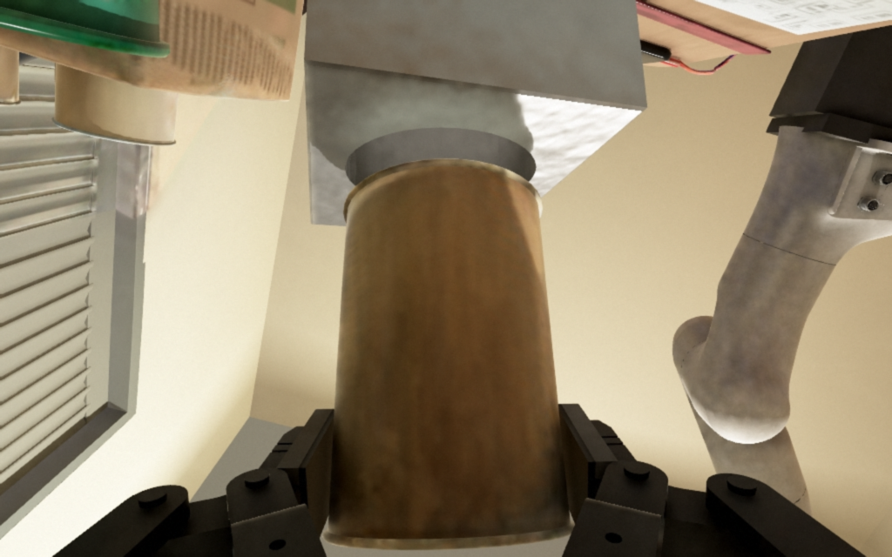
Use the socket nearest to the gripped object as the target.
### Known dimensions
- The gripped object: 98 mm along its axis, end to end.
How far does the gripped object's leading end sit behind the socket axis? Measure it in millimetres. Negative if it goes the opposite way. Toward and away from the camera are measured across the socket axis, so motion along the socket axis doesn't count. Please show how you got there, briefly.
Leading end at (443, 213), socket at (440, 174)
Gap along the axis ≈ 16.6 mm
Pushed straight in, it lands at (442, 168)
Its miss has a component of 6.2 px toward the viewer
Scale that way ≈ 1.2 px/mm
Offset = 6.2 / 1.2 = 5.2 mm
Final answer: -5.2
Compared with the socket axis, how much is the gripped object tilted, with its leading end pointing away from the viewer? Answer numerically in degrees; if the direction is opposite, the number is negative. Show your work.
If it were straight, the gripped object would be seen about 70° from end-on
It's seen about 61° from end-on
Its back end leans 70 - 61 = 9° toward the viewer, so its leading end points away from the viewer
Final answer: 9
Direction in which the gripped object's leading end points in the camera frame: [-0.03, -0.93, 0.36]
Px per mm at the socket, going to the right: 2.8
